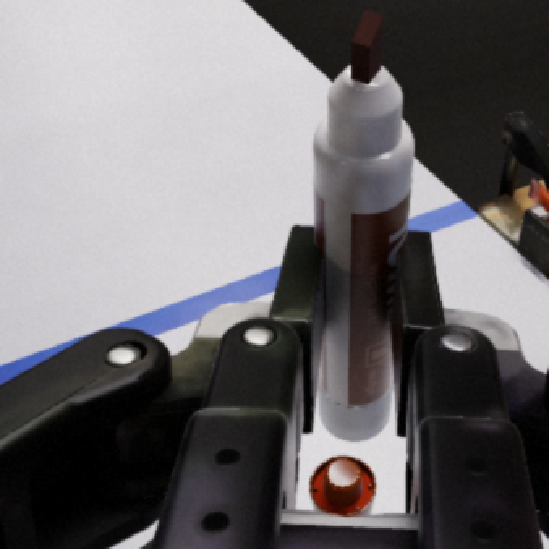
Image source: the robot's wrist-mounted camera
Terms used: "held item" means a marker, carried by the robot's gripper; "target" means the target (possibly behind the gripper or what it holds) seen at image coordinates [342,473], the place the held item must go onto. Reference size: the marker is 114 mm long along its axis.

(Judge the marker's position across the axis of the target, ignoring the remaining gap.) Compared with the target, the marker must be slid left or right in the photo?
Left

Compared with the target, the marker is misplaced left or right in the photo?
Right

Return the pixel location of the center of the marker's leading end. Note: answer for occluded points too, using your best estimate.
(354, 408)

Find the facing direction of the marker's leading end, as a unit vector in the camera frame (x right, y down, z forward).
[-0.01, 0.70, 0.71]

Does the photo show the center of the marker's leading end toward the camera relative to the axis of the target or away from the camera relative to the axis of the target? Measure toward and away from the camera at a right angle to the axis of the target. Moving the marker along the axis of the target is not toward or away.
toward

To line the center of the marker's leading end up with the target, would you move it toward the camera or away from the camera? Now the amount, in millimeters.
away, 2.1 mm

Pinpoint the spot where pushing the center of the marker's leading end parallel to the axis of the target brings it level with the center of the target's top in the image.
(354, 480)

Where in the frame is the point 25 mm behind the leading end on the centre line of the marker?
(356, 353)

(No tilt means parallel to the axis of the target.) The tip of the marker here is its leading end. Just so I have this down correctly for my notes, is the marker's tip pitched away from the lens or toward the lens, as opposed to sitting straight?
Away
